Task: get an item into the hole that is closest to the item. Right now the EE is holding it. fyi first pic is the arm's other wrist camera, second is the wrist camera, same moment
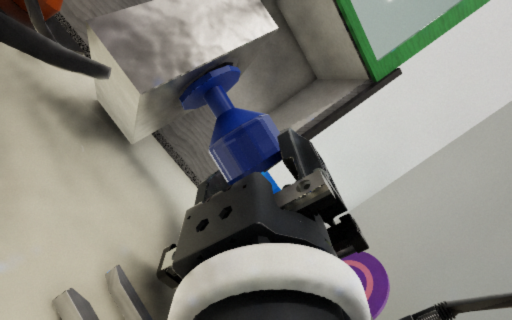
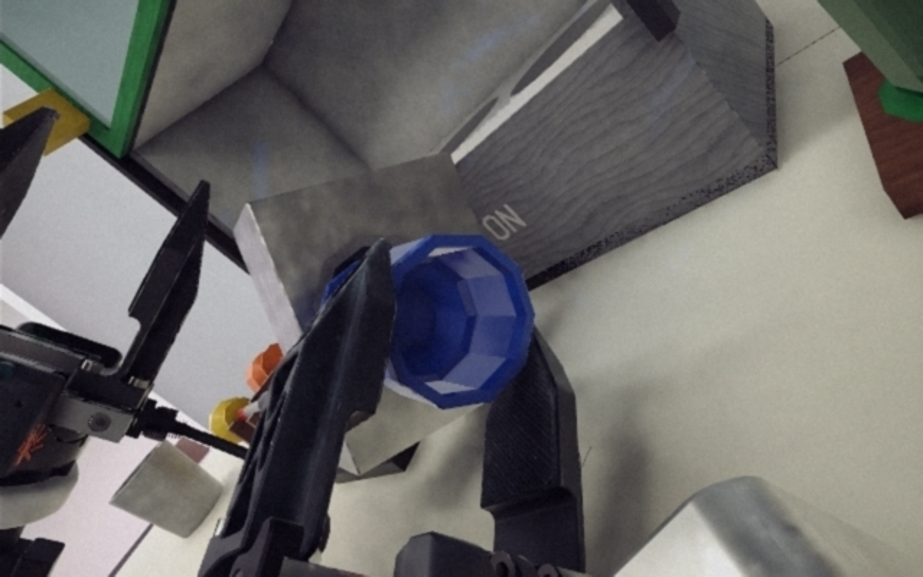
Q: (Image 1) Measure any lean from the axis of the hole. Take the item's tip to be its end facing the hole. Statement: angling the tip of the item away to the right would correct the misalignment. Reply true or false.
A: false

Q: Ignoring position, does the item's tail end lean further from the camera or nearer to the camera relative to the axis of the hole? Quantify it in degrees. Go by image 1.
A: nearer, 5.1°

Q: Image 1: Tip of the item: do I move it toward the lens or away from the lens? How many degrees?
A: Toward the lens, 5.1°

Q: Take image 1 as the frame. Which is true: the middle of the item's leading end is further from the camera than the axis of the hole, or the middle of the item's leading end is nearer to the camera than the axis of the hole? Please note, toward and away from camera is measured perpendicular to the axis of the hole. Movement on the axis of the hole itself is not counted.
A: nearer

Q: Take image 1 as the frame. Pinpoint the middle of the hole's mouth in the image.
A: (206, 83)

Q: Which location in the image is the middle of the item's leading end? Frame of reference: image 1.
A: (208, 86)

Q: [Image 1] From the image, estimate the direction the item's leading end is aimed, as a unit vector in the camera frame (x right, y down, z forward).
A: [-0.52, -0.85, 0.00]

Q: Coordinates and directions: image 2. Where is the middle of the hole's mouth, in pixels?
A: (385, 302)

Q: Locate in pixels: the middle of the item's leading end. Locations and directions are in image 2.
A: (376, 318)

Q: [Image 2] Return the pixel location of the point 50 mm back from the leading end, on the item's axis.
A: (439, 319)

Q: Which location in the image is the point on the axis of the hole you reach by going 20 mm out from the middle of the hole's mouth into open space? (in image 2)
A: (406, 294)

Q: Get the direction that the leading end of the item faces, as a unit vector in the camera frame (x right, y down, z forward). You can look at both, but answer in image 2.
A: [-0.49, 0.05, 0.87]

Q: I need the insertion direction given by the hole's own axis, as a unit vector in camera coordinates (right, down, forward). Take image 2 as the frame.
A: [-0.49, 0.16, 0.86]

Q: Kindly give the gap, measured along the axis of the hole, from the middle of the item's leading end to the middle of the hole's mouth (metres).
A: 0.0046 m

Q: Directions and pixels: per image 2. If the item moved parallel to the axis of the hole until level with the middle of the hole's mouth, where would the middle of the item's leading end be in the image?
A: (372, 320)

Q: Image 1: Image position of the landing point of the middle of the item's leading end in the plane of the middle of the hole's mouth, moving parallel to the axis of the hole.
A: (204, 80)

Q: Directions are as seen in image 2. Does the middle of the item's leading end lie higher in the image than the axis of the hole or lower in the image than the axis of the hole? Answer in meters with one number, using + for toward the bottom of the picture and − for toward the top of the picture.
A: 0.0047

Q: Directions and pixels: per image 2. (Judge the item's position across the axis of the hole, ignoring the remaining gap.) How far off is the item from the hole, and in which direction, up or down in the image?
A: 4.7 mm down
